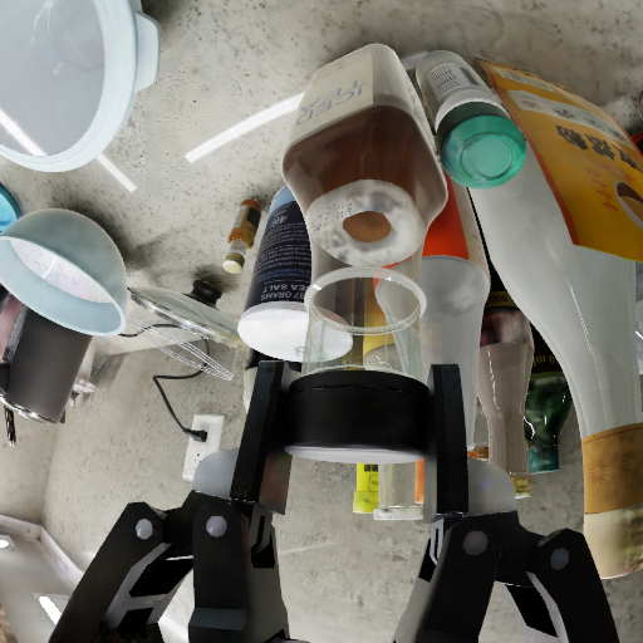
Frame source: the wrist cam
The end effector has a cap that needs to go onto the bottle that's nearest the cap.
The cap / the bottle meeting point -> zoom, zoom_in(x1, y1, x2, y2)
zoom_in(250, 280, 470, 500)
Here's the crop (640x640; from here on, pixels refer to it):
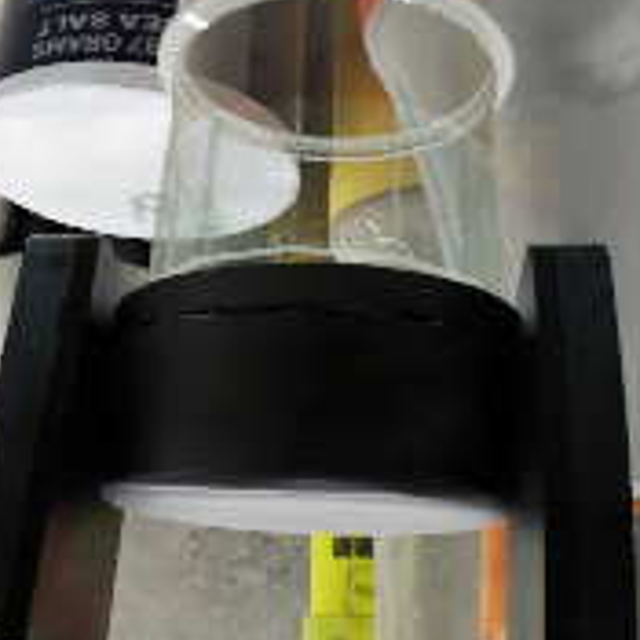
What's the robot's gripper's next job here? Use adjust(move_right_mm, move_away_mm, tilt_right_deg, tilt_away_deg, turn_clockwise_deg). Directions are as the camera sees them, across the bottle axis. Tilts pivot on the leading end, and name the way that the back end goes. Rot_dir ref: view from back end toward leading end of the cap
adjust(0.1, -0.1, -1, 0, 0)
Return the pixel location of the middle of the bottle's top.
[321, 313]
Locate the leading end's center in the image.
[319, 330]
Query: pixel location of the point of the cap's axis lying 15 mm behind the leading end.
[310, 484]
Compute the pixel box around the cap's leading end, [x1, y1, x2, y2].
[113, 256, 524, 380]
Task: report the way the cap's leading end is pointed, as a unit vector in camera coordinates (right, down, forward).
[0.09, -0.87, 0.49]
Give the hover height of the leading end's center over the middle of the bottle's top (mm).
2 mm
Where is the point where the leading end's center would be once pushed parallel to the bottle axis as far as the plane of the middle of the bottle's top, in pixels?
[320, 313]
